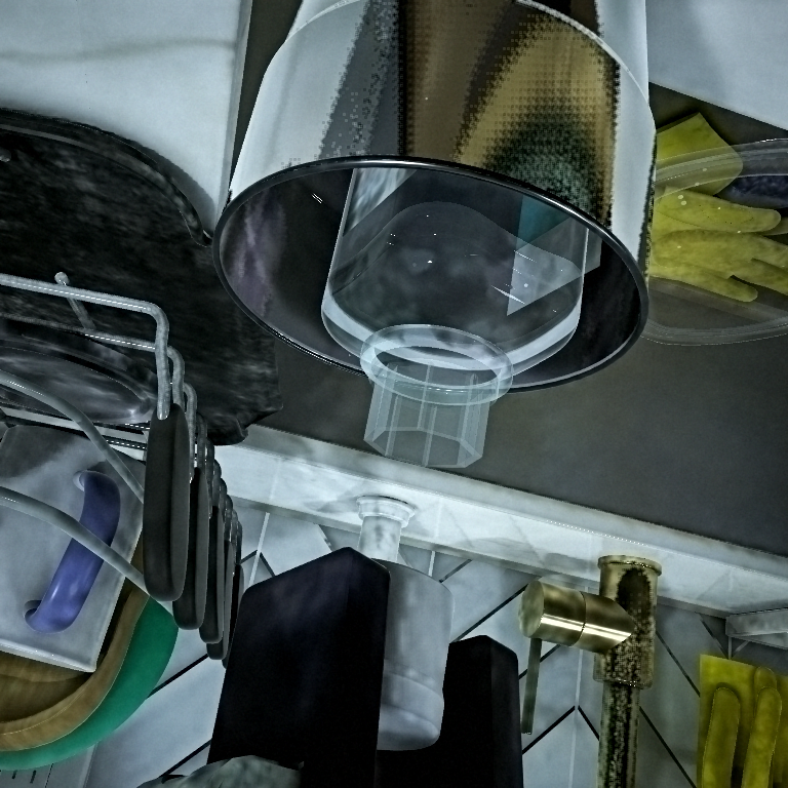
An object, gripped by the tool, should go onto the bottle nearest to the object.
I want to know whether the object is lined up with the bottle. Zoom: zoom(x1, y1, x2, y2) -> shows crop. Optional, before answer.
zoom(260, 380, 590, 710)
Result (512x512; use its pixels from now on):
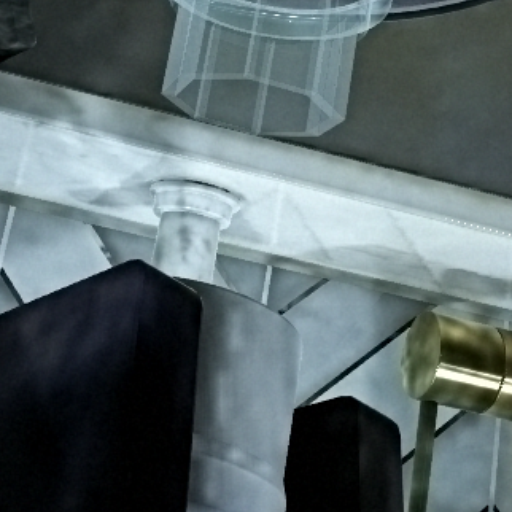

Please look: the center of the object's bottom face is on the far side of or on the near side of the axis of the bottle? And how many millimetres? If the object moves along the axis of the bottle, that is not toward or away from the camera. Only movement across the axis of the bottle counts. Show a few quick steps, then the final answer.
Leading end at (178, 326), bottle at (252, 107)
Gap along the axis ≈ 22.2 mm
Pushed straight on, it lands at (218, 102)
Its miss has a component of 1.1 px to the far side
Scale that way ≈ 3.34 px/mm
Offset = 1.1 / 3.34 = 0.3 mm
So: Far side, 0.3 mm

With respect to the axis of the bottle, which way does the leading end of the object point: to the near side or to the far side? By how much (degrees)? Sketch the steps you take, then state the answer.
If it were straight, the object would be seen about 81° from end-on
It's seen about 69° from end-on
Its rear end leans 81 - 69 = 12° to the near side, so its leading end points to the far side
So: Far side, 12°

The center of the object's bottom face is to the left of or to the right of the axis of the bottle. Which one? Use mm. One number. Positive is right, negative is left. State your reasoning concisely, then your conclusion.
Leading end at (178, 326), bottle at (252, 107)
Gap along the axis ≈ 22.2 mm
Pushed straight on, it lands at (218, 102)
Its miss has a component of 33.7 px left
Scale that way ≈ 10.17 px/mm
Offset = 33.7 / 10.17 = 3.3 mm
So: -3.3
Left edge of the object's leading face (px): (54, 304)
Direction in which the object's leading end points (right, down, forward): [0.16, -0.81, 0.57]
